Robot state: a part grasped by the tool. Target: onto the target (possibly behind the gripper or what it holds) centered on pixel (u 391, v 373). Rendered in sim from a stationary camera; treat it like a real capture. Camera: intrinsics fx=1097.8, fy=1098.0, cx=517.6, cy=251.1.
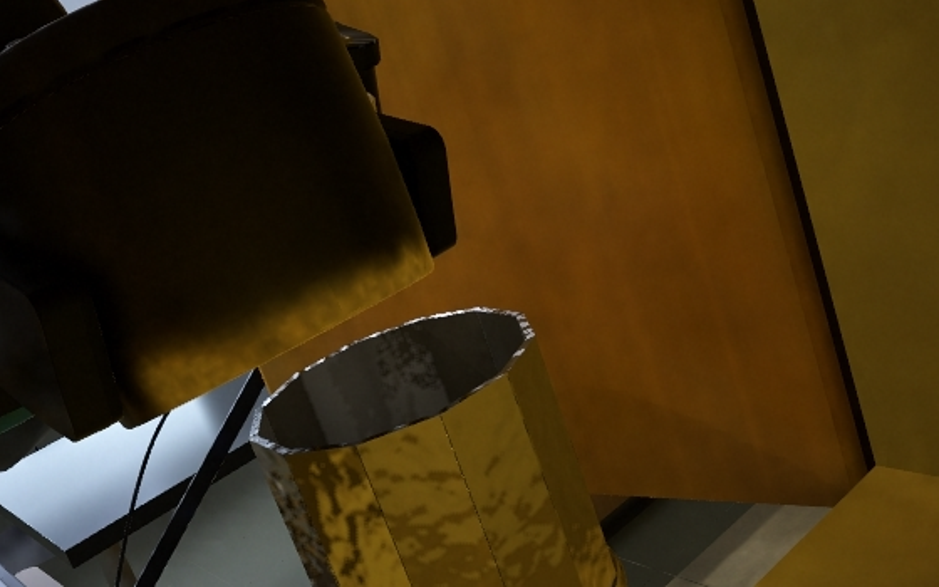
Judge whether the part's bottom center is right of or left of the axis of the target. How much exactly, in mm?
Left, 13.8 mm

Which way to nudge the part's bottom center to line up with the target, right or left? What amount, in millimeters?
Right, 13.8 mm

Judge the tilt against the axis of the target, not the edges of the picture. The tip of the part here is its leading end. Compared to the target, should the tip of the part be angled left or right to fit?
Left.

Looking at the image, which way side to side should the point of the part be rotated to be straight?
Left

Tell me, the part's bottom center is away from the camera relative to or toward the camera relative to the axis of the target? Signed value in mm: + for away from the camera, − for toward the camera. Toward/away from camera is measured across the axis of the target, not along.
-12.0

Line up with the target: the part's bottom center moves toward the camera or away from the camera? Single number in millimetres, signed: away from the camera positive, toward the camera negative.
12.0

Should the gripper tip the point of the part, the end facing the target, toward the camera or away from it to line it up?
Away from it

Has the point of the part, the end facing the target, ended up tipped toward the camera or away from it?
Toward the camera

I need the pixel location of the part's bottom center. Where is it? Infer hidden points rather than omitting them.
[286, 349]

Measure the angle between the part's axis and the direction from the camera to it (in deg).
88 degrees

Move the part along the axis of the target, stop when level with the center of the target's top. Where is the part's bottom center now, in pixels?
[320, 430]
